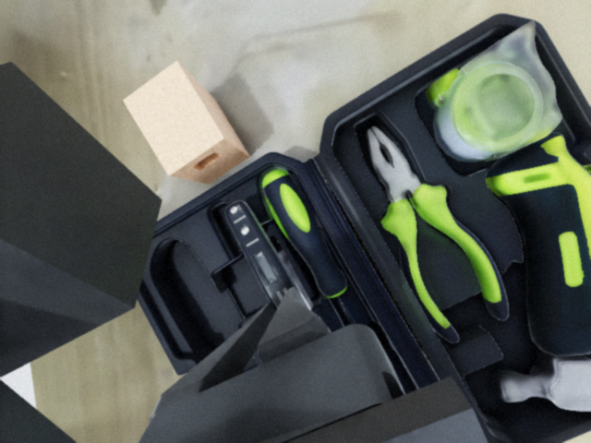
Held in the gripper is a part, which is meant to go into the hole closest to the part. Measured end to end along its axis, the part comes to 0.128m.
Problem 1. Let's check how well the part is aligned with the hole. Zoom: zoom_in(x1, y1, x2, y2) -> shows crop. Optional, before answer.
zoom_in(140, 120, 320, 300)
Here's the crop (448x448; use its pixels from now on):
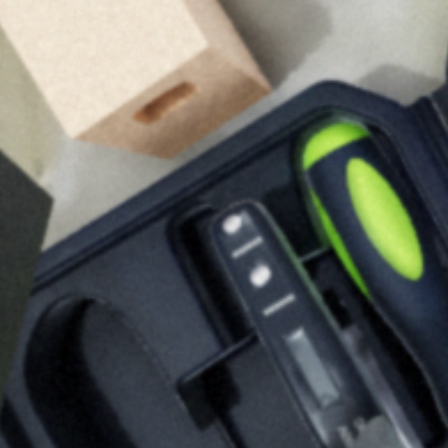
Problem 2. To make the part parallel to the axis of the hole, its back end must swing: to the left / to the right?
right
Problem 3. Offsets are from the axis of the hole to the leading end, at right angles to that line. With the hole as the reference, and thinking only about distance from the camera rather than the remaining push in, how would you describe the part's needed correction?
Further from the camera
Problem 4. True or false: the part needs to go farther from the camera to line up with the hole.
True
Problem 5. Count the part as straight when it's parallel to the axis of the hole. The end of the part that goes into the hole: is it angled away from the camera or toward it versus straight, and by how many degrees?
Away from the camera, 8°
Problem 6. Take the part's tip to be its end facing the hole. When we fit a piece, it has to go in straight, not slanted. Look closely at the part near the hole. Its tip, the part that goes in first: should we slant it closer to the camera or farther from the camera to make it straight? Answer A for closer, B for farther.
A
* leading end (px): (231, 209)
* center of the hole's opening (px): (166, 103)
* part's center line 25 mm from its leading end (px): (278, 294)
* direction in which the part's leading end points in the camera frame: [-0.50, -0.85, 0.16]
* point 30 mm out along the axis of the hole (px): (226, 202)
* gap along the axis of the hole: 32.9 mm
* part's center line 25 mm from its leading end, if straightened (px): (283, 293)
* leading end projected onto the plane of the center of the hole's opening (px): (164, 98)
